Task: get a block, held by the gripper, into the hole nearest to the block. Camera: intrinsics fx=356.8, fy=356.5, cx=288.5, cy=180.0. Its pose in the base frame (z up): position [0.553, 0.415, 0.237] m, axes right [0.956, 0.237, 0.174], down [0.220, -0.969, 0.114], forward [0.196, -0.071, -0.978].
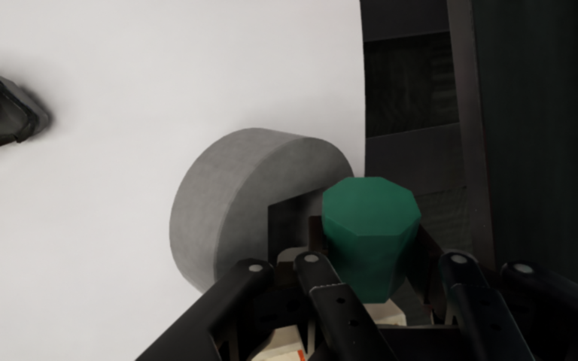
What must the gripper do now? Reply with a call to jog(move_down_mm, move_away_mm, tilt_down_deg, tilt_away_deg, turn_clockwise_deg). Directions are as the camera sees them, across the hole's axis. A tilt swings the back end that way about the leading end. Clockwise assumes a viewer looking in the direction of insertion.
jog(13.2, -5.2, -9, -7, 13)
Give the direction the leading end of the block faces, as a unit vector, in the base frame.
[-0.63, 0.18, -0.75]
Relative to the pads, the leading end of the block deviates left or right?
Left
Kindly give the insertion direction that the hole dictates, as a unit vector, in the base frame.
[-0.58, 0.00, -0.82]
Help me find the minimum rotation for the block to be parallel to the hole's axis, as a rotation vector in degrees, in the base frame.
[-8, -5, 6]
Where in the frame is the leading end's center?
(331, 219)
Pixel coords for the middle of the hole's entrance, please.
(299, 236)
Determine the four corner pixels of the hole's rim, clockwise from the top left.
(267, 205), (328, 185), (325, 261), (268, 291)
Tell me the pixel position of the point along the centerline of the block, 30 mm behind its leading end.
(387, 252)
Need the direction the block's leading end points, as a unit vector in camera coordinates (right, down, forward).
[-0.69, -0.40, 0.60]
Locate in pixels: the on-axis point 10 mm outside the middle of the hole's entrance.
(315, 243)
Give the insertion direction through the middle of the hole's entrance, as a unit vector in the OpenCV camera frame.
[-0.69, -0.22, 0.69]
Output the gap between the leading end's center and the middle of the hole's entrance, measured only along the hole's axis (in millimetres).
9.7 mm
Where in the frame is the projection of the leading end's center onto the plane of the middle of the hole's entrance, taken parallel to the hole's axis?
(316, 213)
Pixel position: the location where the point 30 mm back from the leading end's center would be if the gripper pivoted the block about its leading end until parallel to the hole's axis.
(389, 240)
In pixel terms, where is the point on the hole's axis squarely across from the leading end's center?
(314, 243)
